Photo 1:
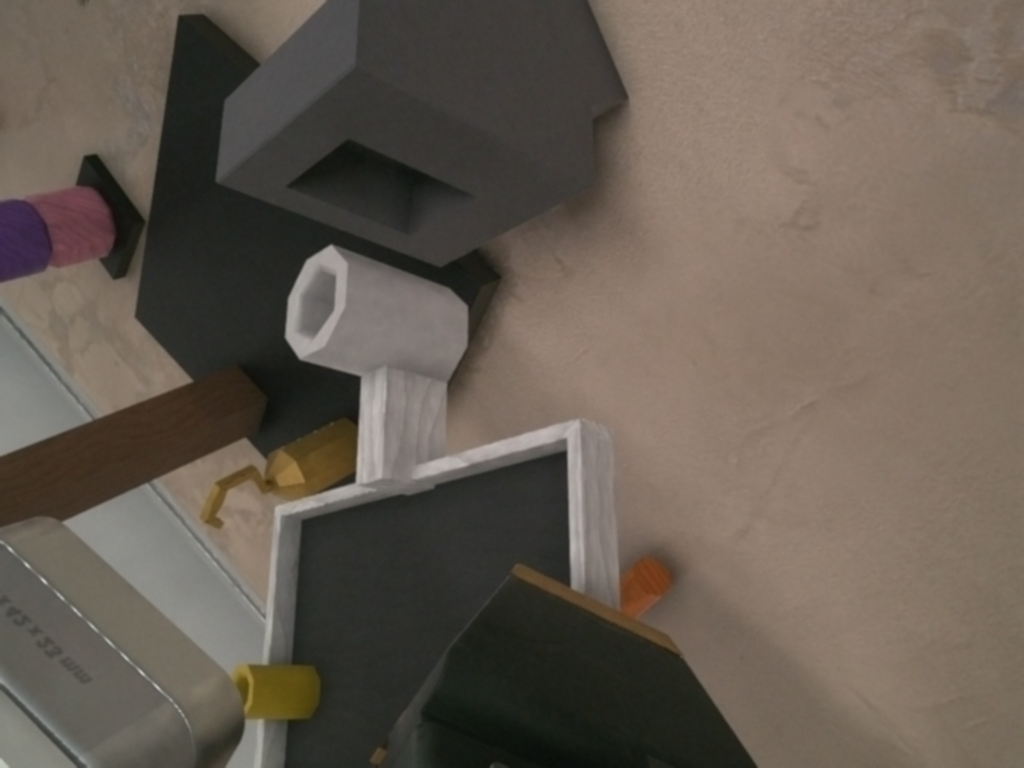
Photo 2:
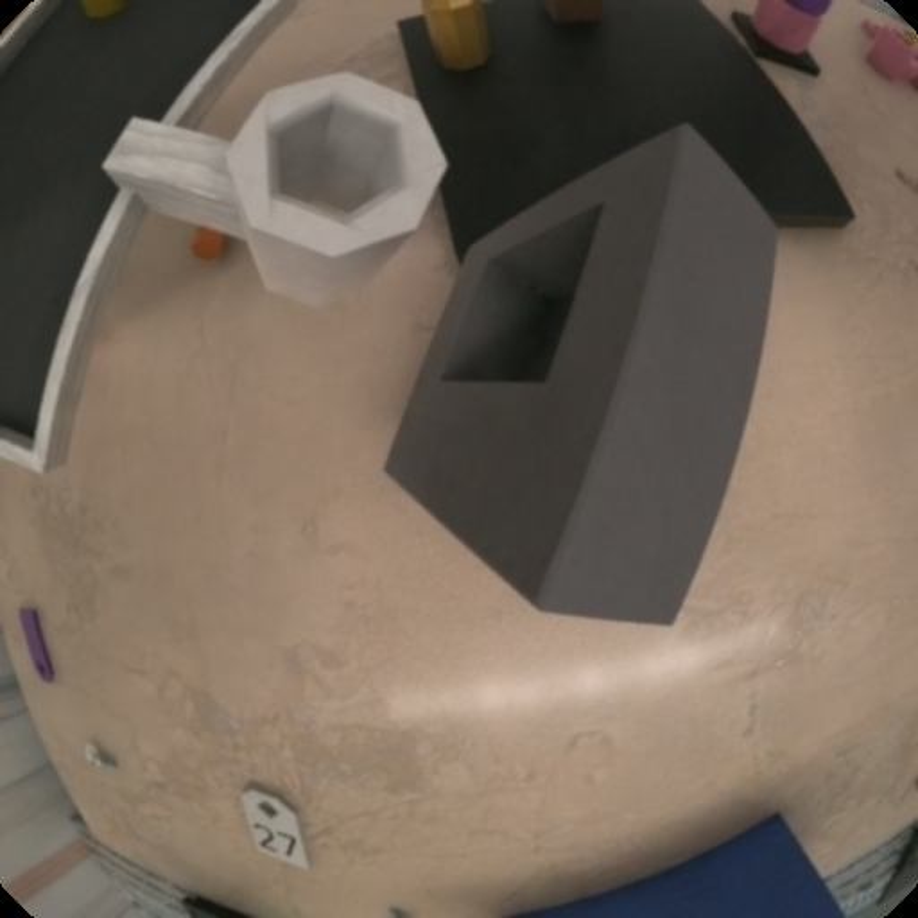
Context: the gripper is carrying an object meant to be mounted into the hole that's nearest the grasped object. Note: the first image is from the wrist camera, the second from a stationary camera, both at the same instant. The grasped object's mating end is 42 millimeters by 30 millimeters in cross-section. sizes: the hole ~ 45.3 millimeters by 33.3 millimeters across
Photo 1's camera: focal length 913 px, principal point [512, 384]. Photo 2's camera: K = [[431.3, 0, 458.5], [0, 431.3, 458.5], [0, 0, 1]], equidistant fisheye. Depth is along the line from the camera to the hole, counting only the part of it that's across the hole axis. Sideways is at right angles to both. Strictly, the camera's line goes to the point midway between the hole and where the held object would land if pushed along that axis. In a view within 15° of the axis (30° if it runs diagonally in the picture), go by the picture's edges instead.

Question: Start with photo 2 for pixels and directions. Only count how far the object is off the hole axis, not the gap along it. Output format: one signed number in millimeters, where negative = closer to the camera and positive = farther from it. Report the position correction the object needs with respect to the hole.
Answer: -4.2

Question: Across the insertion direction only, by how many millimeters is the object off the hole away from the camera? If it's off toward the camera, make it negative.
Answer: +4.2 mm

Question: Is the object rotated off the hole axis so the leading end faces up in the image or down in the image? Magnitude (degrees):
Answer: 0 degrees

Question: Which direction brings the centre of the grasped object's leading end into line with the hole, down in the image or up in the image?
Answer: Down

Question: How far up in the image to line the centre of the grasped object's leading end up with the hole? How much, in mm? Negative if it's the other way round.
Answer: -2.1
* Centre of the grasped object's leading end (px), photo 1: [380, 274]
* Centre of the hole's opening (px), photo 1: [382, 191]
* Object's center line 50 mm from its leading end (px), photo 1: [373, 439]
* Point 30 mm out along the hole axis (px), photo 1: [377, 284]
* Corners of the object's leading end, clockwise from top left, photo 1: [303, 261], [333, 242], [453, 287], [421, 302]
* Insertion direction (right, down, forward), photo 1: [0.00, -0.95, 0.32]
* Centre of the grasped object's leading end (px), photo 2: [397, 237]
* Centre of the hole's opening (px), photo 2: [508, 304]
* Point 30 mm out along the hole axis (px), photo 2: [367, 235]
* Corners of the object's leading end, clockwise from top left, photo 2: [452, 157], [413, 237], [363, 293], [388, 236]
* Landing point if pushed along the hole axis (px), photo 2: [506, 291]
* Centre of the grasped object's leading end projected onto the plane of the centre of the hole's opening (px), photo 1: [384, 199]
